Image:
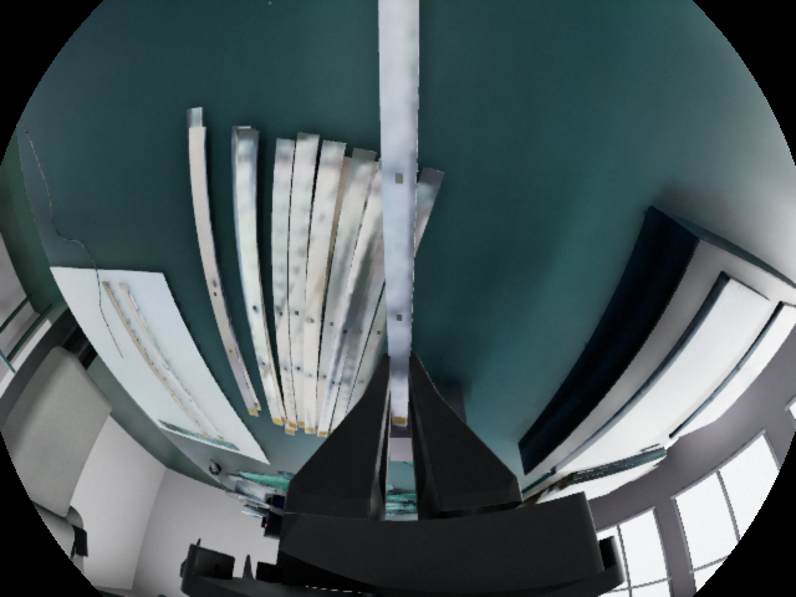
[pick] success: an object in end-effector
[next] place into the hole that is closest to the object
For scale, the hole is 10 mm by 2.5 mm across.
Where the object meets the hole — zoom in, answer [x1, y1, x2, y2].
[340, 370, 470, 500]
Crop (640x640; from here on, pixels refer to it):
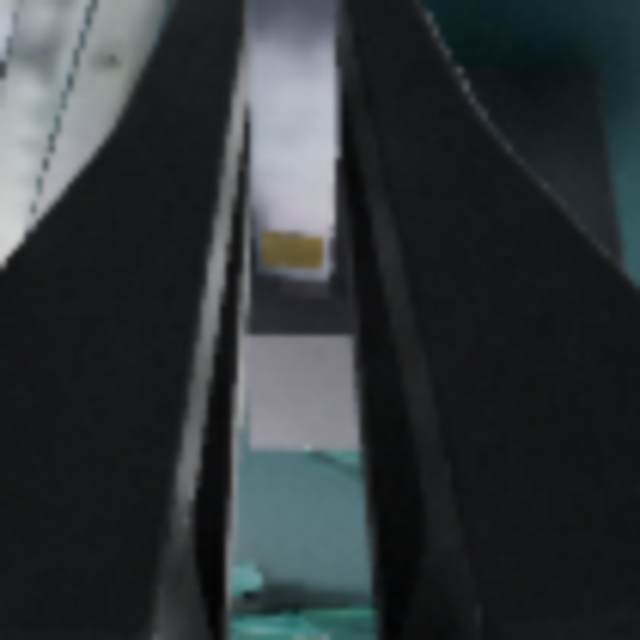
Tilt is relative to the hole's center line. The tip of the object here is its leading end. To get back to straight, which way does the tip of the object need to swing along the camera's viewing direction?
Toward the camera
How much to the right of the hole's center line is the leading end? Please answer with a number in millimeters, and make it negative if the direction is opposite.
-3.8
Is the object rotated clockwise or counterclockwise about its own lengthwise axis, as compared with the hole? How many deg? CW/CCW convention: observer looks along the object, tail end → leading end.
Clockwise, 4.9°
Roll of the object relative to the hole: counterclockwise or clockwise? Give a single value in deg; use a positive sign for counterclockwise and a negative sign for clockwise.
-4.9
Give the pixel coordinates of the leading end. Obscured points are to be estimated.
x=293, y=273
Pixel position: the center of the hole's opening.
x=323, y=287
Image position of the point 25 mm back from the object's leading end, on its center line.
x=293, y=181
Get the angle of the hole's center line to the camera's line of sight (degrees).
27.0°
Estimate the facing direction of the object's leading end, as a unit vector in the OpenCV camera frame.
[0.00, 0.76, 0.65]
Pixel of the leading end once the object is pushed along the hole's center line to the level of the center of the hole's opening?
x=293, y=286
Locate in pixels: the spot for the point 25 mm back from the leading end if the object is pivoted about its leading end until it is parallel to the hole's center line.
x=292, y=170
